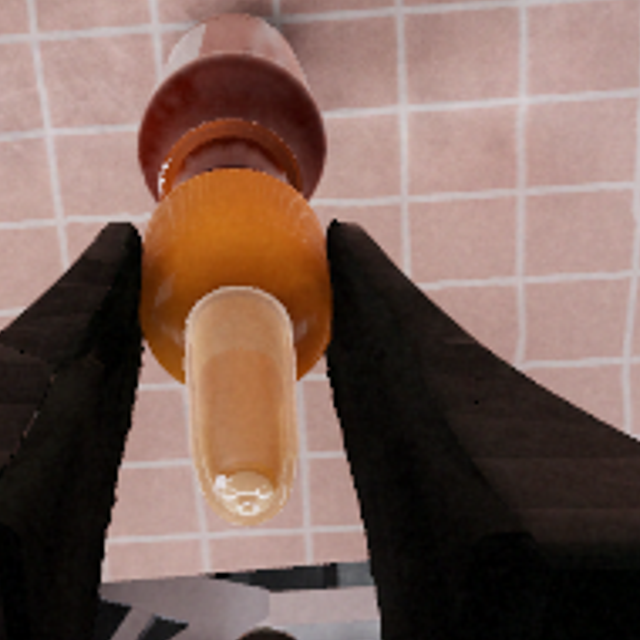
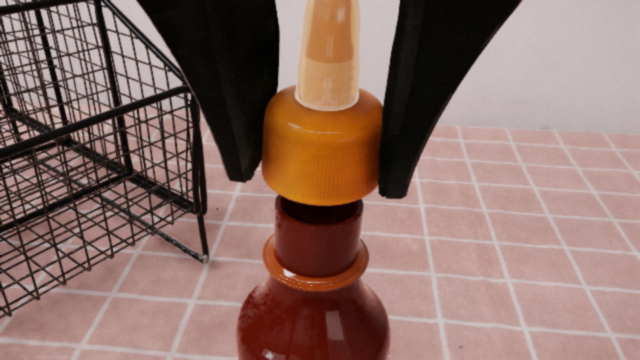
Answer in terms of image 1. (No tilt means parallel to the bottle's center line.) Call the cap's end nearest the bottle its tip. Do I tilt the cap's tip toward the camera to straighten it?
No.
